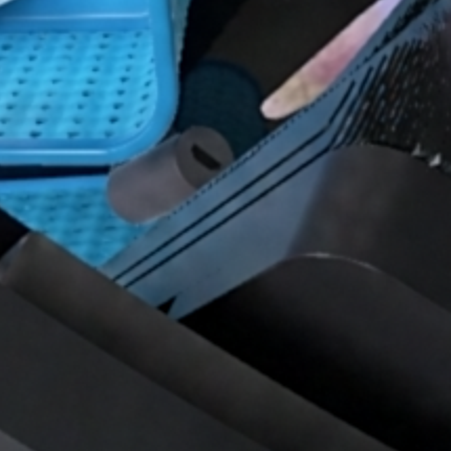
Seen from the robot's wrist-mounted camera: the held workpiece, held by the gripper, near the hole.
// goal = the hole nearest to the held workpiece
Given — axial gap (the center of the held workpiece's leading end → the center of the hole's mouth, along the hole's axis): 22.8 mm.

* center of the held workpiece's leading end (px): (266, 114)
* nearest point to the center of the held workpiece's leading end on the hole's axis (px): (269, 126)
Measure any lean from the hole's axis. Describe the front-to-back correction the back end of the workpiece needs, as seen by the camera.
Leaning away from the camera
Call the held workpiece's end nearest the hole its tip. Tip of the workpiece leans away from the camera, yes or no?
Yes
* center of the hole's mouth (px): (205, 159)
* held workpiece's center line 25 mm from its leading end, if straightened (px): (349, 69)
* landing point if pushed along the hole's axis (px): (202, 148)
